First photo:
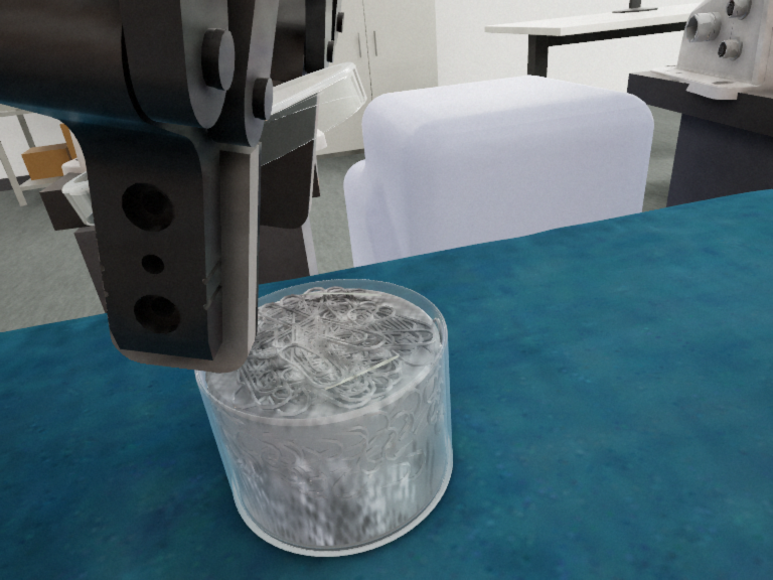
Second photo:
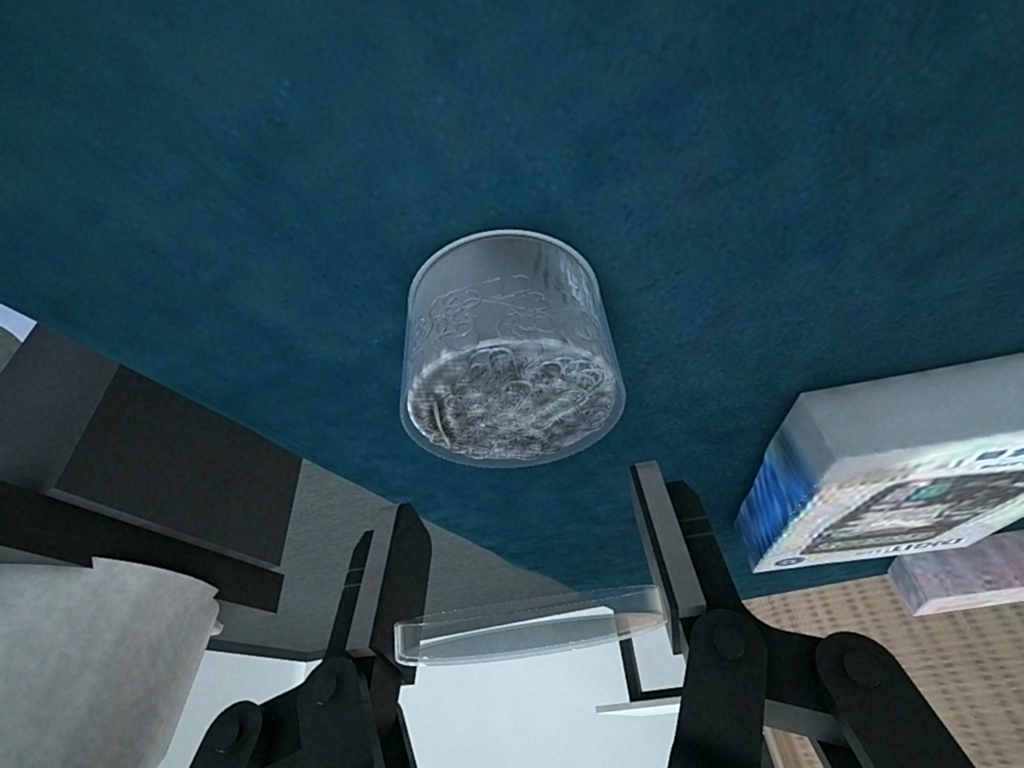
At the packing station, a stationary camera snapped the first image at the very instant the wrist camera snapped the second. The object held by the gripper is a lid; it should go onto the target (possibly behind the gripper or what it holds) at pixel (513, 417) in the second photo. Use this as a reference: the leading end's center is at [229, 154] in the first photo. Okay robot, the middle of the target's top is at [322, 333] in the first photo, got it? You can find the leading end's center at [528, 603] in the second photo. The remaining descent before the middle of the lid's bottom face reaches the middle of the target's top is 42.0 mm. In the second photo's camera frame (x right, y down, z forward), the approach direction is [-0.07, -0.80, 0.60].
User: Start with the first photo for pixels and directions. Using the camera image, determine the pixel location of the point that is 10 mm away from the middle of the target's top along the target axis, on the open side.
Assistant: [315, 296]
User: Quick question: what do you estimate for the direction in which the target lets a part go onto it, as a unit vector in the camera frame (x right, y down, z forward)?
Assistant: [0.09, 0.88, 0.47]
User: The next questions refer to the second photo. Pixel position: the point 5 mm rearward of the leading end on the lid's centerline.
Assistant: [531, 627]
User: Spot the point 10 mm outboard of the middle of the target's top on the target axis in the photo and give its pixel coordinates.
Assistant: [516, 451]
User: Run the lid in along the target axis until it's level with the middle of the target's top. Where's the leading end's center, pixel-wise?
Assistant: [514, 443]
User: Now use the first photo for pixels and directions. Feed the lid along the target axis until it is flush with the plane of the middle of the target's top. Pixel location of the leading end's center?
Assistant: [269, 330]
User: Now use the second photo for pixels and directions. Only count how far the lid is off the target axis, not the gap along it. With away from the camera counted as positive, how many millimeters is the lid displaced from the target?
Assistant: 13.3 mm
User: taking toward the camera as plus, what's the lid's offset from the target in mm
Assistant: -13.3 mm
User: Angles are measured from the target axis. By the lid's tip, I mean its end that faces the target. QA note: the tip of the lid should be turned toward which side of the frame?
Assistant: Right
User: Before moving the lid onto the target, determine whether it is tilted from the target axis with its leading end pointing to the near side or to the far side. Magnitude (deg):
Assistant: near side, 15.1 degrees
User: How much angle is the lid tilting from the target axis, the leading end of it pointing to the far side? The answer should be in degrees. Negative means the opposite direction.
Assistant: -15.1
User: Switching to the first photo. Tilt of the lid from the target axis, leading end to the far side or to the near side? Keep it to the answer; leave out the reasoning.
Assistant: near side
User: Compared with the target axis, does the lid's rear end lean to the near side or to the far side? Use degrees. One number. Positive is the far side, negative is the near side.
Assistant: 4.0
